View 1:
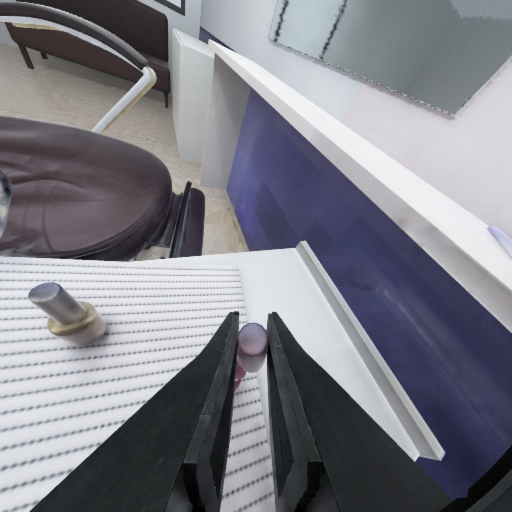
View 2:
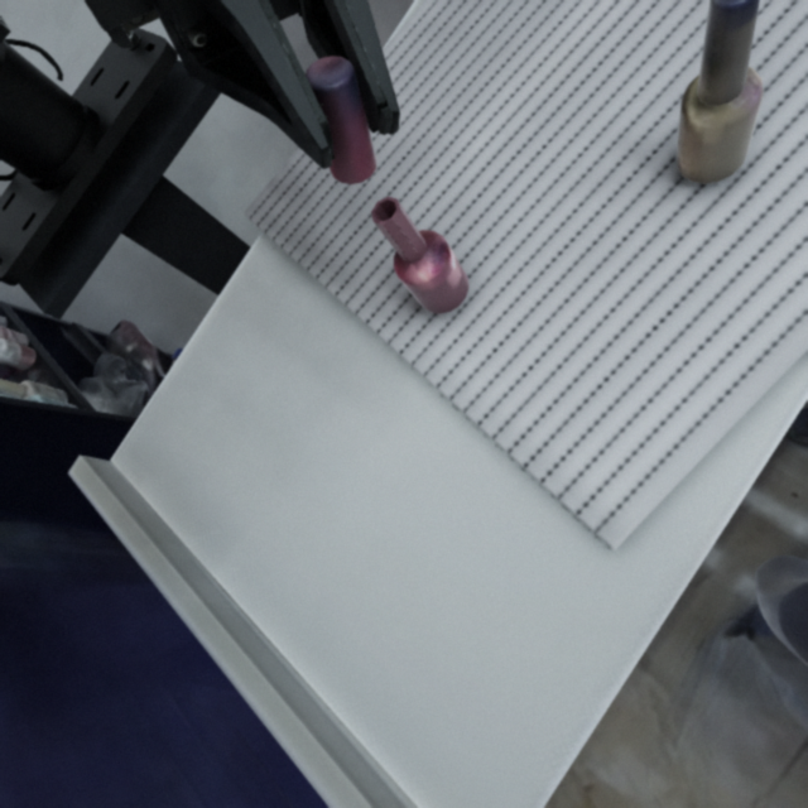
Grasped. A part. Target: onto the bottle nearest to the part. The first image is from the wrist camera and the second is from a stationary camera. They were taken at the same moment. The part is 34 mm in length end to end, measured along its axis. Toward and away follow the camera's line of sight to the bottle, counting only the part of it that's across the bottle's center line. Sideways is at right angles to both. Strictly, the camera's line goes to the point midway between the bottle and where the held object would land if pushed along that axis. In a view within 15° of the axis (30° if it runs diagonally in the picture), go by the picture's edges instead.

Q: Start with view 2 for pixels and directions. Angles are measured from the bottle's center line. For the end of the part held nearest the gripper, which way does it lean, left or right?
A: right
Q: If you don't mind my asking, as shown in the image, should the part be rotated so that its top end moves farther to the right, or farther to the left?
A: Its top end should move 17.2° farther to the left.
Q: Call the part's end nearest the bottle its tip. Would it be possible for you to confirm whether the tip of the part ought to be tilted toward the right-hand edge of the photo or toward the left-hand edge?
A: It ought to be tilted toward the right-hand edge.
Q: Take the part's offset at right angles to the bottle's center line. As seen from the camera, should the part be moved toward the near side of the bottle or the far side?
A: far
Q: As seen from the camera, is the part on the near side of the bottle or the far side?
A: near
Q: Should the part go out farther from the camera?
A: Yes
